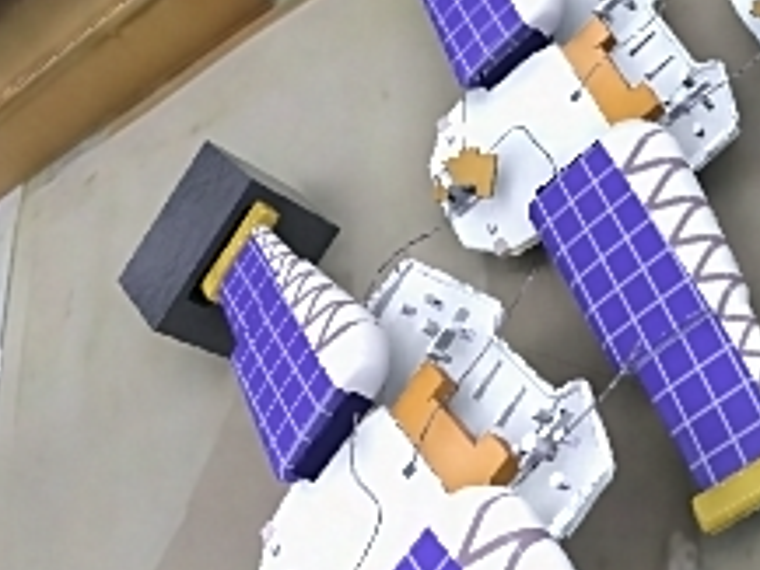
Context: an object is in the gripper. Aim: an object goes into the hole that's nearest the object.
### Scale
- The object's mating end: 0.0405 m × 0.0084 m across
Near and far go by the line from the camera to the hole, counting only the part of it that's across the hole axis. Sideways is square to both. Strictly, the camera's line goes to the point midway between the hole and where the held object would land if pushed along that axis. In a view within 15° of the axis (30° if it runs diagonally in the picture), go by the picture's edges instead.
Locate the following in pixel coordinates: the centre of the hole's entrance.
(226, 258)

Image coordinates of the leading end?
(236, 247)

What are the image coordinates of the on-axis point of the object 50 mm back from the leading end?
(272, 303)

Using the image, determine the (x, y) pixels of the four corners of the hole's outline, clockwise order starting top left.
(246, 205), (268, 216), (207, 308), (185, 299)

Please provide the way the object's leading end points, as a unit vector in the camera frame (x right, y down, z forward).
[-0.29, -0.43, 0.86]

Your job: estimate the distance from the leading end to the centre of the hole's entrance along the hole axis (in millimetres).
1.8 mm

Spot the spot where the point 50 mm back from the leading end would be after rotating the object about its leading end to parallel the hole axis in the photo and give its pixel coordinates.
(300, 313)

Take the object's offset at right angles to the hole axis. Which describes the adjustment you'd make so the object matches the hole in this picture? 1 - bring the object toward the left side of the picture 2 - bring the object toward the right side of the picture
1

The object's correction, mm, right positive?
-5.4 mm

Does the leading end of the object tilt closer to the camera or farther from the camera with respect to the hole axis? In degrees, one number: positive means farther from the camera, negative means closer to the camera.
12.4

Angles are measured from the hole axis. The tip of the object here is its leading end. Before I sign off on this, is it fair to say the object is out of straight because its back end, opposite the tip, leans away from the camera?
No

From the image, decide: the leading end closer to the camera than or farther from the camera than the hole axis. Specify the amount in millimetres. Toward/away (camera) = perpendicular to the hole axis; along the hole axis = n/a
Closer, 2.1 mm

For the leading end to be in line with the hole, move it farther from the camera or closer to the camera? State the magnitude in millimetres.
Farther, 2.1 mm

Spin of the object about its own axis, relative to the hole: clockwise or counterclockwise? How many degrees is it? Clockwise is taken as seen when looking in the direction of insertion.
Counterclockwise, 0.6°
